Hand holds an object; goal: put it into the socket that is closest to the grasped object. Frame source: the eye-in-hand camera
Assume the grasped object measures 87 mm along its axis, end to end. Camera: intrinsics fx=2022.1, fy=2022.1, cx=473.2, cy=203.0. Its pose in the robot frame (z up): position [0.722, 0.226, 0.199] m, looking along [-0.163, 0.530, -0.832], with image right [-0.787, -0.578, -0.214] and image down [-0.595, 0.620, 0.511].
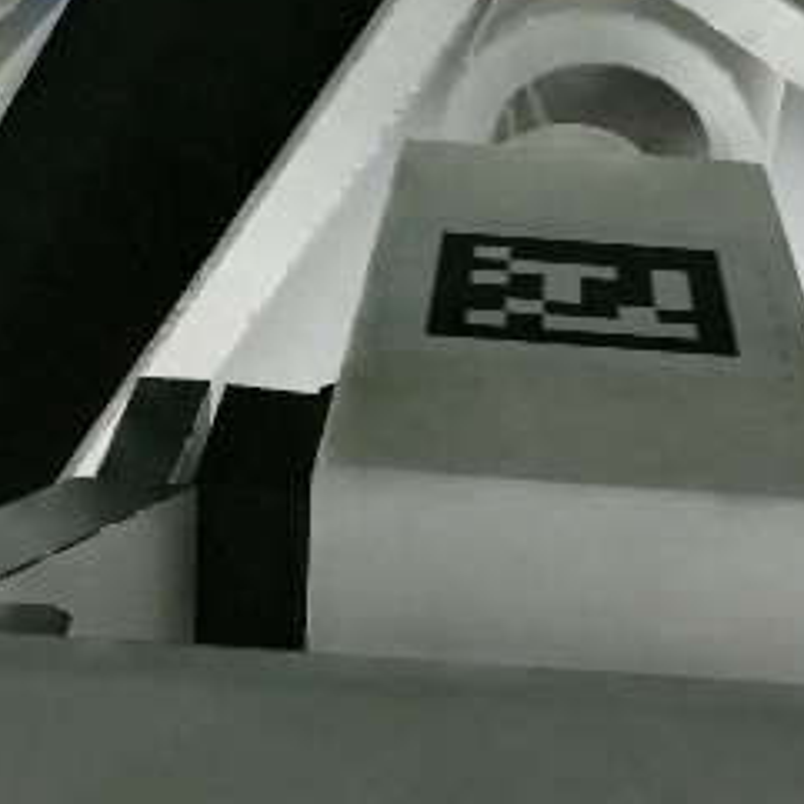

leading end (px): (568,220)
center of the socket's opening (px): (607,171)
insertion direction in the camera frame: [0.21, -0.51, 0.83]
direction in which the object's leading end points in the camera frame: [0.04, -0.31, 0.95]
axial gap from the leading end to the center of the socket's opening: 4.8 mm
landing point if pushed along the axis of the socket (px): (577,195)
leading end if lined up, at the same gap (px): (598,196)
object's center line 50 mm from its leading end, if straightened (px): (453,562)
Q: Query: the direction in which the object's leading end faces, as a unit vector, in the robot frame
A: [0.00, 0.28, -0.96]
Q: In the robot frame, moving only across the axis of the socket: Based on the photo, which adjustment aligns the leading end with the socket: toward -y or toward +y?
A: -y
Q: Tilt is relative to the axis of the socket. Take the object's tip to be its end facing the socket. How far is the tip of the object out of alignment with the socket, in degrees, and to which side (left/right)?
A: 6 degrees, left
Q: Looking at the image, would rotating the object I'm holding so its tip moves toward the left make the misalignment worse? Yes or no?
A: Yes
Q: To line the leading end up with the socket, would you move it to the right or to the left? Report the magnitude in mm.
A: right, 2.0 mm
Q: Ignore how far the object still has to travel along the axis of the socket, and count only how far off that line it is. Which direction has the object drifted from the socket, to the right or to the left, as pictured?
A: It has drifted to the left.
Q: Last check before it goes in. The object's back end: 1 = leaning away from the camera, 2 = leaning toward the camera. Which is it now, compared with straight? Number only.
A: 2
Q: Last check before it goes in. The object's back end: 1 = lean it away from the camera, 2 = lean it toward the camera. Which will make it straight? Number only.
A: 1
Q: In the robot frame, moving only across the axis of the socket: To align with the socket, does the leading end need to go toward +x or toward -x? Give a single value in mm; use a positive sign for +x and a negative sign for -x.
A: -0.5
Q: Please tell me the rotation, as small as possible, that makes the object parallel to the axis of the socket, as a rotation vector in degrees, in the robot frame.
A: [-16, 0, 0]
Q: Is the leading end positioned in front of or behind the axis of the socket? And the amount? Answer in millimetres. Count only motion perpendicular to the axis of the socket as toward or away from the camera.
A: behind, 3.6 mm
